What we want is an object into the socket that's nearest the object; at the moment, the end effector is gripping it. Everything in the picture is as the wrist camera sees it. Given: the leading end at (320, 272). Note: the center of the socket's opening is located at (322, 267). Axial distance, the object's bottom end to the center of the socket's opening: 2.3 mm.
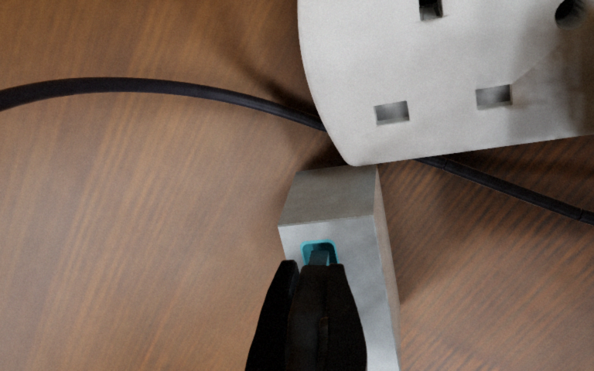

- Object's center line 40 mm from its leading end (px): (303, 364)
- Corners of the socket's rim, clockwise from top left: (301, 244), (332, 241), (343, 289), (312, 292)
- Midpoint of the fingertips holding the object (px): (313, 274)
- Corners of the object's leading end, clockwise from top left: (311, 250), (328, 250), (329, 294), (312, 293)
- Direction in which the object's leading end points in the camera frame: [0.12, -0.28, 0.95]
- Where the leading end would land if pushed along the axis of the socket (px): (321, 267)

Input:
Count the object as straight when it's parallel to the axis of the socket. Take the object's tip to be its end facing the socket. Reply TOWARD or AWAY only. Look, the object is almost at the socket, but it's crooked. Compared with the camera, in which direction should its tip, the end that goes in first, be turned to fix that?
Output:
TOWARD

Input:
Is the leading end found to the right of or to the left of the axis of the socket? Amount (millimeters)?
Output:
0 mm

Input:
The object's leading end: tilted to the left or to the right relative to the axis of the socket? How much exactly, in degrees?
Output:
0 degrees

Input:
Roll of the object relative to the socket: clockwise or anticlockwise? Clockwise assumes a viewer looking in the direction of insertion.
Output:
Clockwise

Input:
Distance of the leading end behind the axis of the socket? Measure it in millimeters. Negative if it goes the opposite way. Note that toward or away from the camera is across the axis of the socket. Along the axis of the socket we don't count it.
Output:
0
